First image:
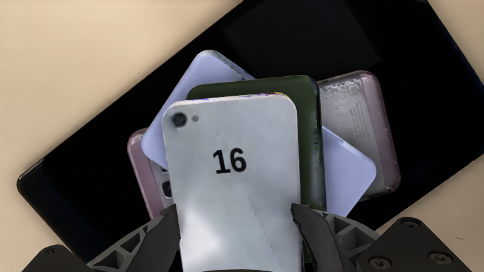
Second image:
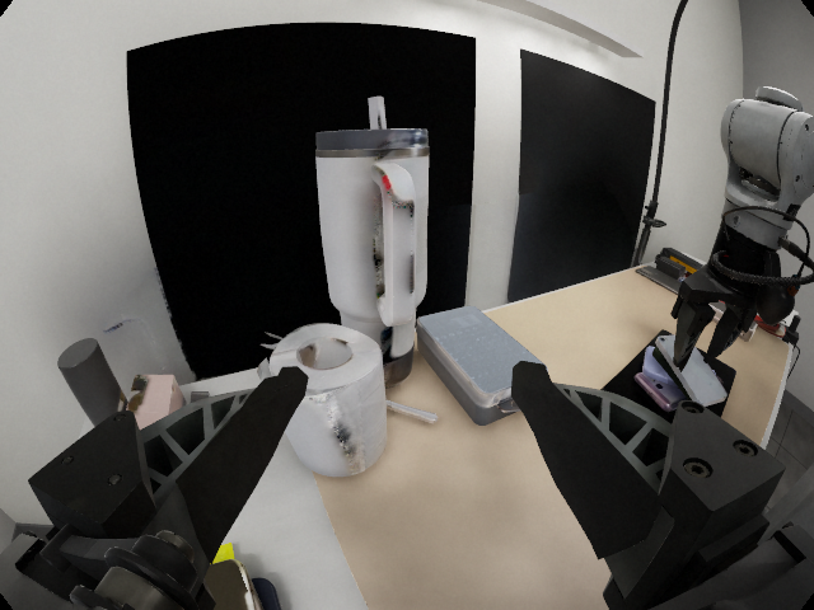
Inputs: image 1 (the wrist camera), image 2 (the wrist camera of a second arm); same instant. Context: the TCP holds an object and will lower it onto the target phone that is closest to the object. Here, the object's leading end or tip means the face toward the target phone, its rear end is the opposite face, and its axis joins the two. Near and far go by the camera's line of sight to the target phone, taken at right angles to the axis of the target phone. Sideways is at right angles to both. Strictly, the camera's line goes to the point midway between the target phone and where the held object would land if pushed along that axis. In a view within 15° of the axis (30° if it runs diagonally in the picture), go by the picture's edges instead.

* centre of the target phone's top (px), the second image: (688, 367)
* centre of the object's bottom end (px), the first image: (238, 210)
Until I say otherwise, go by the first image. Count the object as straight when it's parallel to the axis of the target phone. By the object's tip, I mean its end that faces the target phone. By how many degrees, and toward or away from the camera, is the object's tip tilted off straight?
7 degrees, toward the camera.
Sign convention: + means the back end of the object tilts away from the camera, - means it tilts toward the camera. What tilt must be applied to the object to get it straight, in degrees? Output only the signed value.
-7
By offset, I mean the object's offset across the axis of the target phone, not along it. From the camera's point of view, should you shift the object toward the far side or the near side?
The near side
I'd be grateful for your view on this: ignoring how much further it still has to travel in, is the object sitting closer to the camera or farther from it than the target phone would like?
farther
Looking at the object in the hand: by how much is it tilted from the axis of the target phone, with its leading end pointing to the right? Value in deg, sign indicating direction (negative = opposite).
1
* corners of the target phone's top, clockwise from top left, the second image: (652, 346), (684, 344), (724, 388), (692, 395)
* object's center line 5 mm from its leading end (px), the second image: (692, 366)
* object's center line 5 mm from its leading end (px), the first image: (238, 215)
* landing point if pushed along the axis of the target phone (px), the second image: (687, 374)
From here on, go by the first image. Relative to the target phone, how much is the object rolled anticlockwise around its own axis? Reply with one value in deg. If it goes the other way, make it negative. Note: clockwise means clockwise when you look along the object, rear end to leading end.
0
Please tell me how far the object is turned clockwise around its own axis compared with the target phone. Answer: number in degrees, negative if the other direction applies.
0
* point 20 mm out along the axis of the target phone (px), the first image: (262, 189)
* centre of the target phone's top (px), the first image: (259, 177)
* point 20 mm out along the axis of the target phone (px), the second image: (694, 354)
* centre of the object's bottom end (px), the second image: (690, 369)
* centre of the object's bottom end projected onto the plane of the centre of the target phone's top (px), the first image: (238, 205)
